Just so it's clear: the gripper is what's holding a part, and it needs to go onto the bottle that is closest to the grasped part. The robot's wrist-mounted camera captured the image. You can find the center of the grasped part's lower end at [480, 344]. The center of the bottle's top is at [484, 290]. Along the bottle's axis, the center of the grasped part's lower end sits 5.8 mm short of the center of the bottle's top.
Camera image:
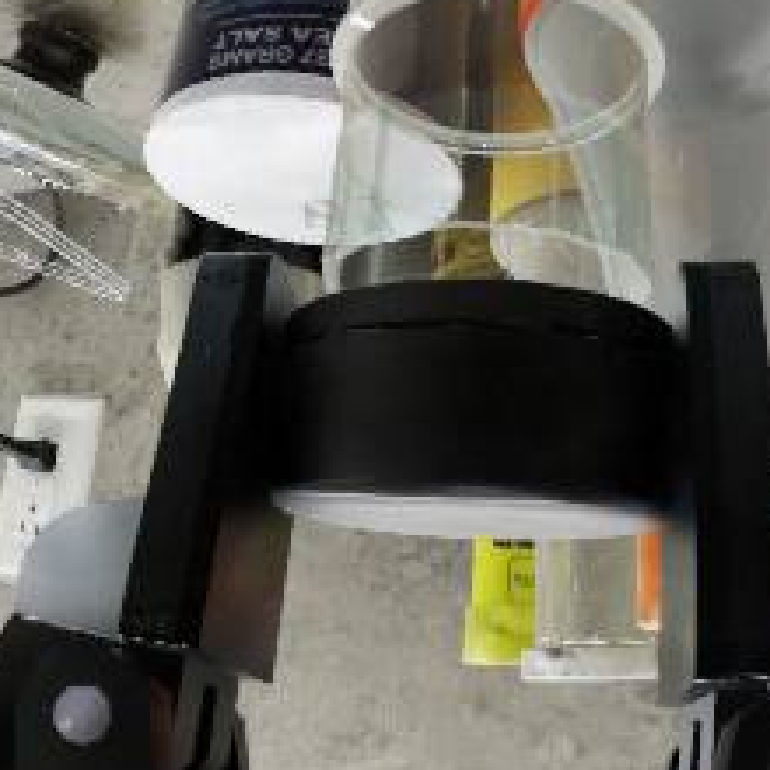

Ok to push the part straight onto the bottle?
Yes. It's lined up and straight, so push it straight on.
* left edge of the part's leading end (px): [286, 333]
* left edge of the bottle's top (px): [319, 280]
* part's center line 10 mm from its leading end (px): [475, 441]
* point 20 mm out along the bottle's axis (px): [472, 482]
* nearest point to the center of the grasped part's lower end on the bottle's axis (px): [481, 344]
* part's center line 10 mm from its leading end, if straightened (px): [474, 441]
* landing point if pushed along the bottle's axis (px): [483, 290]
